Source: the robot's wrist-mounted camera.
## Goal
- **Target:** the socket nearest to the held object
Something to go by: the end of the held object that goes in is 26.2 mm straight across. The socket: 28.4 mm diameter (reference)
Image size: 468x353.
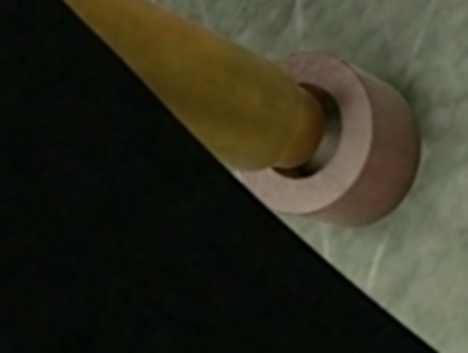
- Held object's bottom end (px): [290, 127]
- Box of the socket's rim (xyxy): [259, 82, 342, 179]
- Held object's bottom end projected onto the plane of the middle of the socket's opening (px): [294, 128]
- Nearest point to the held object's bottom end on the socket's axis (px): [295, 128]

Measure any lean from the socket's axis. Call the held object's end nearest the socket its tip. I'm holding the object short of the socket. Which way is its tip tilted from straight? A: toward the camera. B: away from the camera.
B

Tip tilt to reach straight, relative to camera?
3° toward the camera.

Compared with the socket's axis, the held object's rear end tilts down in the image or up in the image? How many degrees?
1° down

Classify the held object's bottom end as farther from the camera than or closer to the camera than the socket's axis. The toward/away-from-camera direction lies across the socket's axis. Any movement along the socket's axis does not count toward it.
Farther

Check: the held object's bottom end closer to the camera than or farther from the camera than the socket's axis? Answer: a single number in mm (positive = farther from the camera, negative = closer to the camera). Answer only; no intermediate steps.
1.7
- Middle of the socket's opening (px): [299, 130]
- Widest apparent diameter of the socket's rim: 98 px
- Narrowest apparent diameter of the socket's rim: 81 px
